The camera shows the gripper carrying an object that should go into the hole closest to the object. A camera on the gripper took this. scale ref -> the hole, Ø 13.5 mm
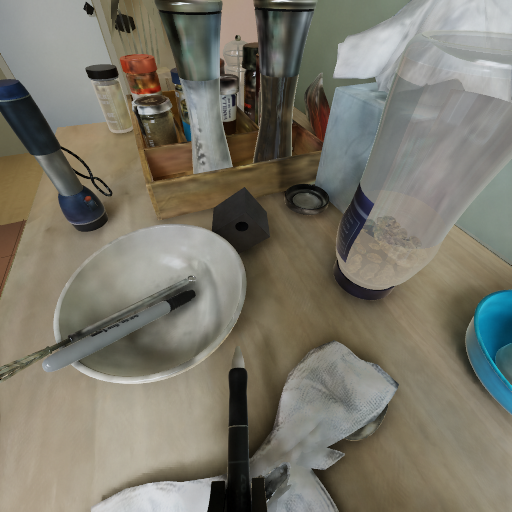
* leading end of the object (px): (237,346)
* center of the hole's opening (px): (241,226)
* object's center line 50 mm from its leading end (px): (238,437)
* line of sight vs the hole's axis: 42 degrees
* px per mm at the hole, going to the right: 1.0
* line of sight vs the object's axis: 69 degrees
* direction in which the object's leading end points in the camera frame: [-0.05, -0.75, 0.66]
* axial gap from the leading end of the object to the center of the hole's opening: 125 mm
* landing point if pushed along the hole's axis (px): (236,224)
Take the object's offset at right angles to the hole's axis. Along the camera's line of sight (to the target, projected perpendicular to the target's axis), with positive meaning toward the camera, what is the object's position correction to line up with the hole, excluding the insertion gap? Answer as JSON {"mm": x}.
{"mm": -3}
